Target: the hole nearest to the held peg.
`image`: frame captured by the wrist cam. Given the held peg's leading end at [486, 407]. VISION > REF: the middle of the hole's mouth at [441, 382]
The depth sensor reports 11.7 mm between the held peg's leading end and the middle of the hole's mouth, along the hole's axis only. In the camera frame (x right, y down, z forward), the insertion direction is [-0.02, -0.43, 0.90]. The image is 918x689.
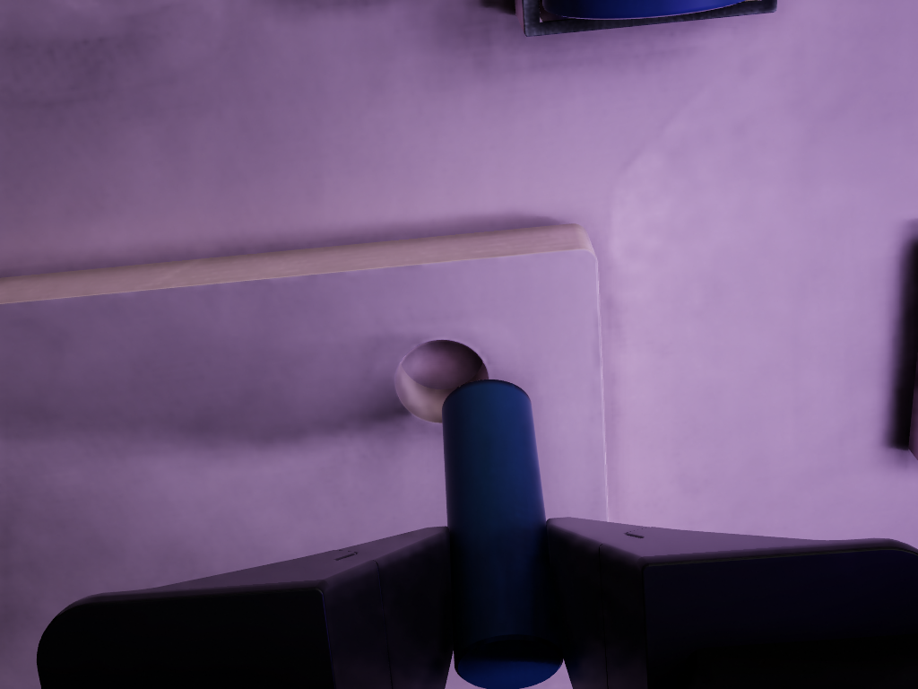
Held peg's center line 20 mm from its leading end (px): [494, 499]
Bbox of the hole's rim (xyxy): [395, 340, 487, 422]
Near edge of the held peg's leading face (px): [486, 377]
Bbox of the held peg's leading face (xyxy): [442, 377, 531, 436]
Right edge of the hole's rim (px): [488, 380]
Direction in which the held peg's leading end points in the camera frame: [-0.05, -0.71, 0.70]
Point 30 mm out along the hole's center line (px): [442, 467]
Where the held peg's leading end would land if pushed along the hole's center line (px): [484, 377]
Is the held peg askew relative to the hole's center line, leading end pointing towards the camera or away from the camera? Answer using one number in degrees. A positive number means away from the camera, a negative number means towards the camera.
-20.3
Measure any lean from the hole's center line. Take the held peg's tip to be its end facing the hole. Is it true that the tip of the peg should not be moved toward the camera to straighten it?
Yes
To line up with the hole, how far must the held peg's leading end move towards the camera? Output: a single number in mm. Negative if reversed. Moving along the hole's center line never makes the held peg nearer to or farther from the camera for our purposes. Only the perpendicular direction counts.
-0.6
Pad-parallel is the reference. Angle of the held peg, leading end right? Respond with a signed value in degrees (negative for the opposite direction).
-1.5
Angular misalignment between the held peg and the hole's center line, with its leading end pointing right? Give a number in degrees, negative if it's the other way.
-0.9
